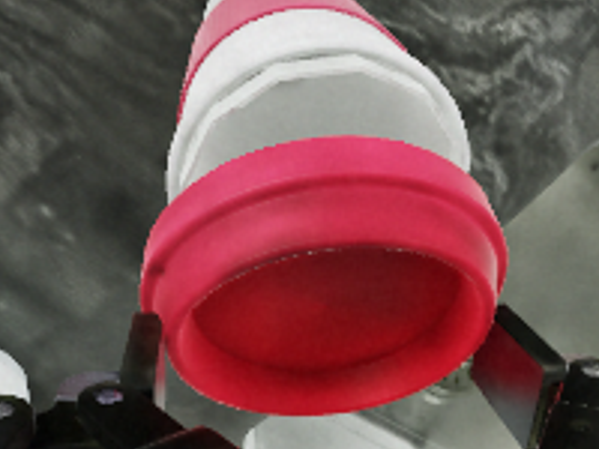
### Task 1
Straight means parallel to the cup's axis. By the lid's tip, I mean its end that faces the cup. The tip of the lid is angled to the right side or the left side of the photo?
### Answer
It is angled to the right side.
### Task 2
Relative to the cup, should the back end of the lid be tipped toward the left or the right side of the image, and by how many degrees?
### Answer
Toward the right side, 5 degrees
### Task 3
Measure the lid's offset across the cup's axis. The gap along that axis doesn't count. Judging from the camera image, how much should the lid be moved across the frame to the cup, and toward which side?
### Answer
6.0 mm toward the right
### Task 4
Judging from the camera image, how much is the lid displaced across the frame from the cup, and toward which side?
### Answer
6.0 mm toward the left
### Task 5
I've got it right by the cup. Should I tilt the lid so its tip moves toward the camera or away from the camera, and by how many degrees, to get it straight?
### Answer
Tip away from the camera, 13°
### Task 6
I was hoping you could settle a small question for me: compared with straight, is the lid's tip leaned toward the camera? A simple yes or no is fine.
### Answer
Yes
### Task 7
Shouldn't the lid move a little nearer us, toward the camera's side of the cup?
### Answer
Yes
